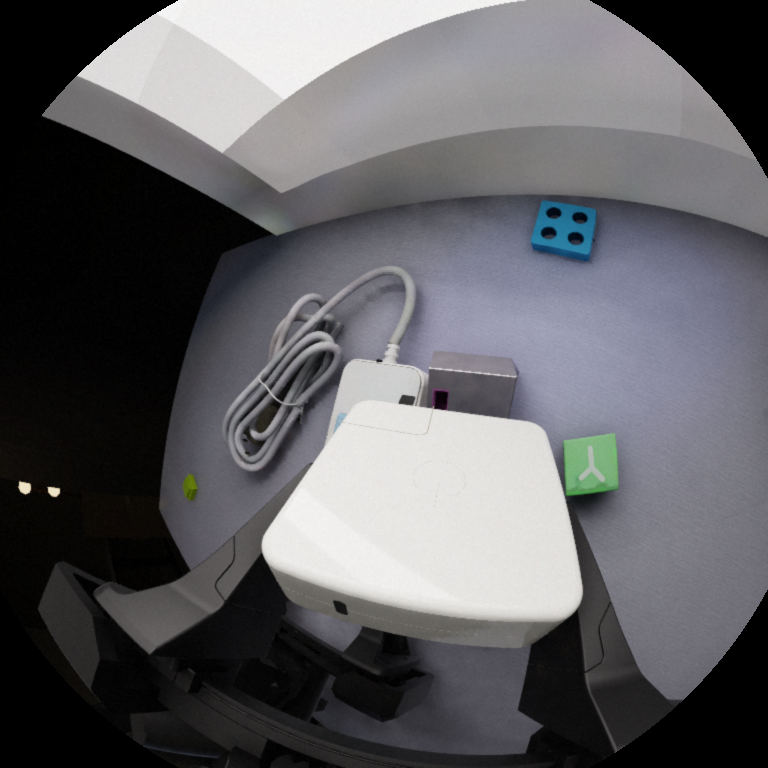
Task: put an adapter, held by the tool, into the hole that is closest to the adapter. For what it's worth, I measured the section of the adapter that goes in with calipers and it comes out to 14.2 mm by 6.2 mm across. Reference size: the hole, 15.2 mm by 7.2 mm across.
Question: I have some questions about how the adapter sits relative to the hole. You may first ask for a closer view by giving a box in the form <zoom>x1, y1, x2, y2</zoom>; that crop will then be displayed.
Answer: <zoom>310, 350, 490, 530</zoom>
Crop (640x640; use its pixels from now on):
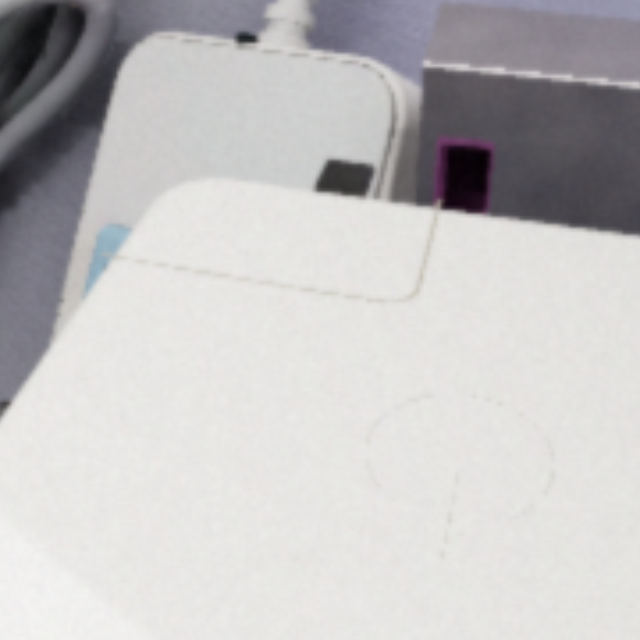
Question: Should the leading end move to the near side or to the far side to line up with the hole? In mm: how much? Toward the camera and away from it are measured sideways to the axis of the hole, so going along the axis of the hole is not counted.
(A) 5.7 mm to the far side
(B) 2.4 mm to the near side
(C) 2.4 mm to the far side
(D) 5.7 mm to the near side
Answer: A
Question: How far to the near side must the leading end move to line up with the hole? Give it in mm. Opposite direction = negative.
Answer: -5.7
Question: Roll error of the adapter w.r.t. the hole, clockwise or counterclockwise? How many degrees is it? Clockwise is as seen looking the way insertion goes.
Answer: clockwise, 2°
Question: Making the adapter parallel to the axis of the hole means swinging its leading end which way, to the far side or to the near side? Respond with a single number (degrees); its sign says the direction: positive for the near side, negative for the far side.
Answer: 1
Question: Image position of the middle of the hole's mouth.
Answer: [462, 192]
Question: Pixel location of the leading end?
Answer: [348, 209]
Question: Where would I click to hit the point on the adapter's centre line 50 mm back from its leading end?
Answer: [236, 490]
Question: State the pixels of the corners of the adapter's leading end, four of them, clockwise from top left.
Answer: [326, 156], [376, 163], [369, 260], [322, 252]
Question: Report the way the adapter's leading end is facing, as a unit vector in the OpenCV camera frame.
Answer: [0.26, -0.43, 0.87]
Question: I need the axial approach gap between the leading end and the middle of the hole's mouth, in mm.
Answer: 21.4 mm
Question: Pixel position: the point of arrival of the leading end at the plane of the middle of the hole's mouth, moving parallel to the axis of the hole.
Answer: [377, 132]
